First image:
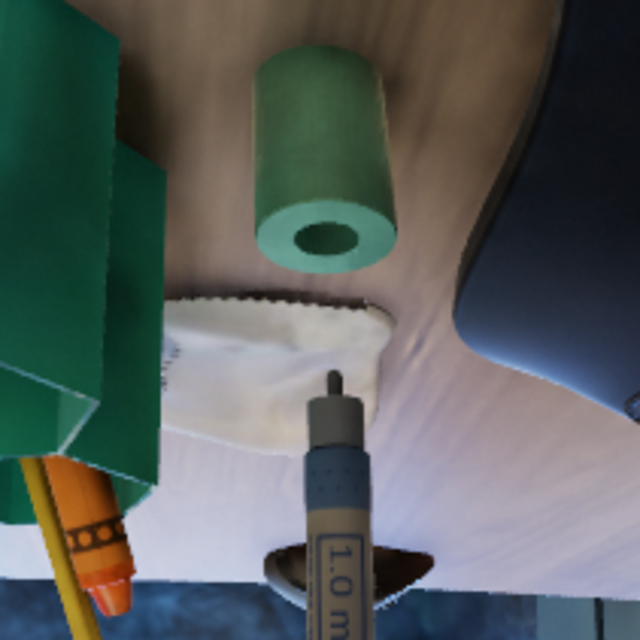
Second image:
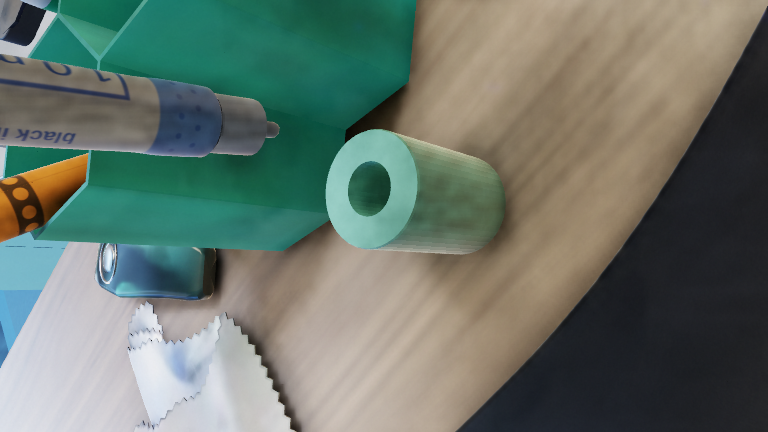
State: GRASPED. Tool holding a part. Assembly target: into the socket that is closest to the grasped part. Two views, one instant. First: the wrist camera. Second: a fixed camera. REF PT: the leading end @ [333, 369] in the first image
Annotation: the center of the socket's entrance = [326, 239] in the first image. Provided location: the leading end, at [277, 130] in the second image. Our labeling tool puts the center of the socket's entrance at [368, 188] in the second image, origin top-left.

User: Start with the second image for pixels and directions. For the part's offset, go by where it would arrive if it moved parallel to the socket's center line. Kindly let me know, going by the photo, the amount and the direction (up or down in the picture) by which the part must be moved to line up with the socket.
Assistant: Down, 8.1 mm
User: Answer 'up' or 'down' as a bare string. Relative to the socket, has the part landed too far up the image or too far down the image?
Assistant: up
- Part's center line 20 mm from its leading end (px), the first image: [337, 475]
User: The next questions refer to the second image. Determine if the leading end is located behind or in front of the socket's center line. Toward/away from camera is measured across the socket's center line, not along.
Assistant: In front
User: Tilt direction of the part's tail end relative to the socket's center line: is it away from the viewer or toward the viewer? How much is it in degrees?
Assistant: Away, 2.3°
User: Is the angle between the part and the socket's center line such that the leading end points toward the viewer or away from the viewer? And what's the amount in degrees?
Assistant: Toward, 2.3°
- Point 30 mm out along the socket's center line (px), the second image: [273, 172]
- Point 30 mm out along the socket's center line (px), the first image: [332, 369]
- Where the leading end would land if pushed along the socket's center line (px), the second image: [387, 157]
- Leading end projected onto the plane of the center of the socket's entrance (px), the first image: [326, 216]
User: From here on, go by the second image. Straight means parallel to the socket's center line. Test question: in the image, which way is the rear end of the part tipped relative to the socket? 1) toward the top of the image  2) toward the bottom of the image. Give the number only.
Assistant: 2
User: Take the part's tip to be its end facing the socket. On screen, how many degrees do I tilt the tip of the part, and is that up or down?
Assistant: 6.0°, down
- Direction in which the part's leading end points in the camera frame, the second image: [0.67, -0.02, 0.74]
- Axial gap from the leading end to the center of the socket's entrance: 34.1 mm
